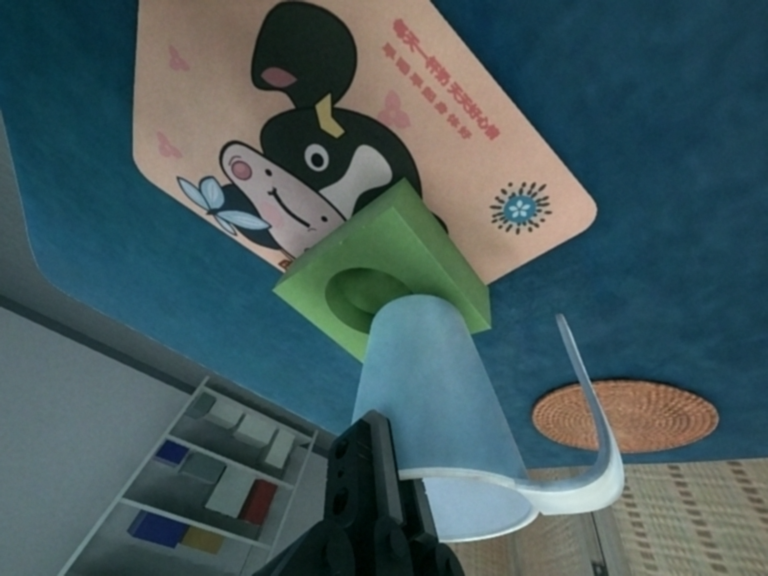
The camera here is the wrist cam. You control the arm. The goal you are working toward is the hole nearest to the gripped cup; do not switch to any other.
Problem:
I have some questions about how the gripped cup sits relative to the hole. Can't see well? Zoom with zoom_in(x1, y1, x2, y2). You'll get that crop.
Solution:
zoom_in(180, 166, 590, 576)
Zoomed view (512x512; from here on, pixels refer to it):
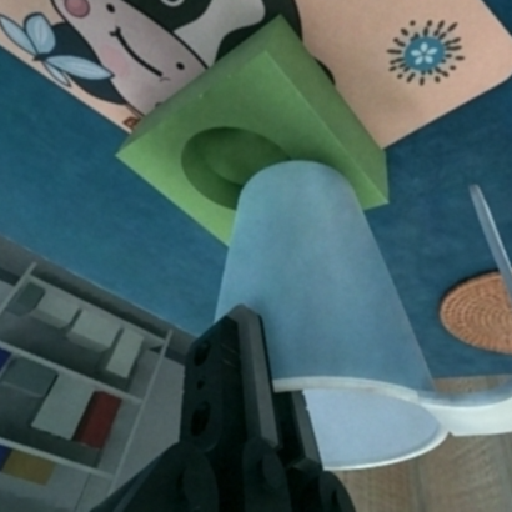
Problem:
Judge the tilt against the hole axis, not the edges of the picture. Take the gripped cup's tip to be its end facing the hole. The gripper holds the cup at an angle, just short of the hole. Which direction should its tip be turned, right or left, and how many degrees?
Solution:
Right, 10 degrees
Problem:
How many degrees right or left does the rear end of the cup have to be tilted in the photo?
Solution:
10° left.
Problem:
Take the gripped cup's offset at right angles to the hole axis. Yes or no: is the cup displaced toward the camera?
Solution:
No
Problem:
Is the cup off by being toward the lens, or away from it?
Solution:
Away from the lens, 2 mm.
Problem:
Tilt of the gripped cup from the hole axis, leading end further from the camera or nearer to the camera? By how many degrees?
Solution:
further, 9°
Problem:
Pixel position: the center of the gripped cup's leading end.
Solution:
(296,202)
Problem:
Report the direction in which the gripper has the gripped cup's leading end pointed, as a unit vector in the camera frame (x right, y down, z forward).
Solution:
[0.03, -0.59, 0.81]
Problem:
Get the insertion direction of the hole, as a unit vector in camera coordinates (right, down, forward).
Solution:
[0.22, -0.67, 0.71]
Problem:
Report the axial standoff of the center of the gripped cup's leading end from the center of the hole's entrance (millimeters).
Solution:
7 mm
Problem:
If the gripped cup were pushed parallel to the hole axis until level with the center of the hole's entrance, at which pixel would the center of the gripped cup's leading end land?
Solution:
(297,192)
